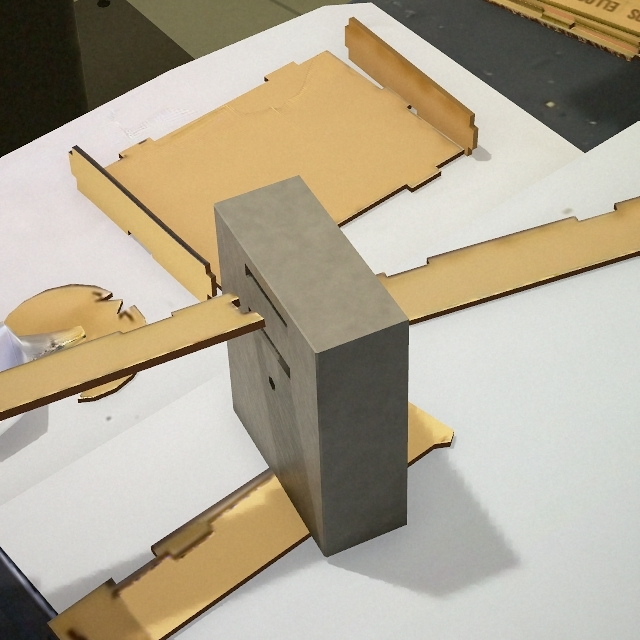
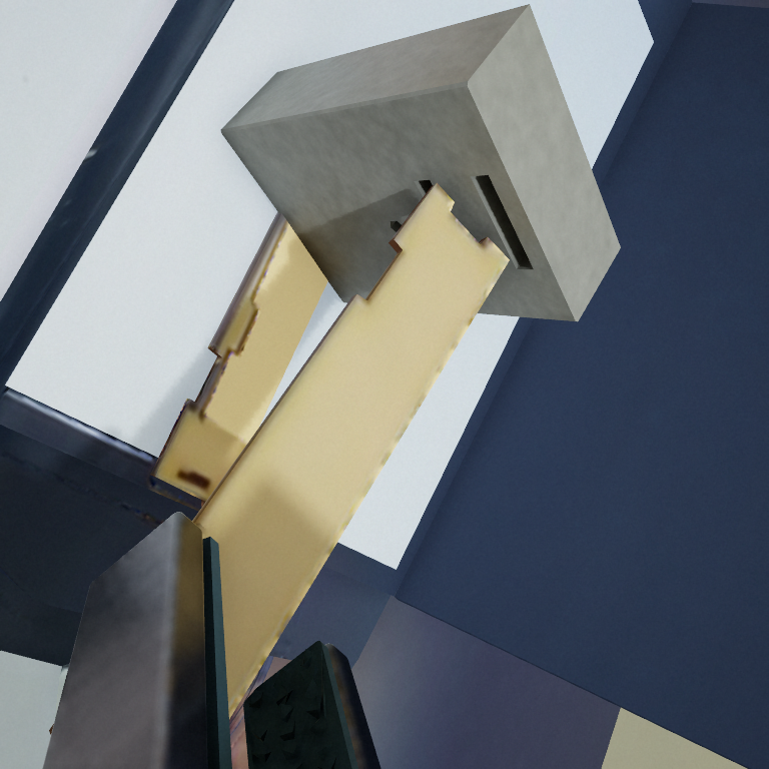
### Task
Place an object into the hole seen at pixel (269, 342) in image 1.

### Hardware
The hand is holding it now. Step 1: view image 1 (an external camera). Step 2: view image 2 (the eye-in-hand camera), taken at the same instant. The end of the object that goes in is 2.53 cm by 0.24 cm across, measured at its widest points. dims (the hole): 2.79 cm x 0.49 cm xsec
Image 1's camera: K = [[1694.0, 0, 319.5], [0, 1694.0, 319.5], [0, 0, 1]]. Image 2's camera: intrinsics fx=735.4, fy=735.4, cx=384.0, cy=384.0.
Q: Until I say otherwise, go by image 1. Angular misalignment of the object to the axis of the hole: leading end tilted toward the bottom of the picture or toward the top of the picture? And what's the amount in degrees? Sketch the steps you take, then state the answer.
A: Leading end at (249, 308)
50 mm back along its center line: (80, 367)
If it were straight, that would be at (80, 369)
The difference has a component of 1.7 px toward the top of the picture
At about 3.72 px/mm, that's 1.7 / 3.72 = 0.5 mm
Its back end leans asin(0.5 / 50) = 1° that way, so its leading end points toward the bottom of the picture
Answer: Down, 1°

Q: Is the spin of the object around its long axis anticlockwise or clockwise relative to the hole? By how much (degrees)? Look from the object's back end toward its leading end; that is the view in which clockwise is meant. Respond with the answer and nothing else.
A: Anticlockwise, 22°

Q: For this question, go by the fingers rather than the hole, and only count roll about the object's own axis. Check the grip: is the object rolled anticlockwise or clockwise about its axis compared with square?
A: Anticlockwise

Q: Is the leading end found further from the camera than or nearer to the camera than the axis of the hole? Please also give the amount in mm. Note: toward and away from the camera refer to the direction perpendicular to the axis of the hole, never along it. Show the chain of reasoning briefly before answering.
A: Image 1: leading end at (249, 308), hole at (269, 342)
Image 2: leading end at (471, 223), hole at (446, 226)
Let g be the gap along the axis, d the offset away from image 1's camera, and s the offset downward in image 1
s ≈ -10.8 mm
In image 1 it looks 1.9 mm out along the axis: 0.96 g + 0.26 d = 1.9
In image 2 it looks 4.1 mm across the axis (right is positive): -0.99 d + 0.16 s = 4.1
Solving: g = 3.6 mm, d = -5.9 mm
Answer: Nearer, 5.9 mm

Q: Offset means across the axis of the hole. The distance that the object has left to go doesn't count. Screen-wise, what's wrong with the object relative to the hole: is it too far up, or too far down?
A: It's too far up on the screen.

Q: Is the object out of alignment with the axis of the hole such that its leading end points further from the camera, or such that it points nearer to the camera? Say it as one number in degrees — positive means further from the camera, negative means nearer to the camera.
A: +1

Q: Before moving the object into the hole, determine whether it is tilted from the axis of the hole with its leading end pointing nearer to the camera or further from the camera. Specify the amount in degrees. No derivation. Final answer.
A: Further, 1°
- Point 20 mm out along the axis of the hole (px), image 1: (203, 366)
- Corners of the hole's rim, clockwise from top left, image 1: (248, 305), (289, 368), (290, 380), (249, 318)
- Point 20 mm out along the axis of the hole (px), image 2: (405, 283)
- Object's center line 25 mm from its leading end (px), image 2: (418, 301)
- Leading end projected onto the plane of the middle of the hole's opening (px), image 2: (478, 212)
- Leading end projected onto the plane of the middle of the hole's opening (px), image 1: (261, 304)

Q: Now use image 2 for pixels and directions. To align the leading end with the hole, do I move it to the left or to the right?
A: Left

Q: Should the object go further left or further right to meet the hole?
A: left
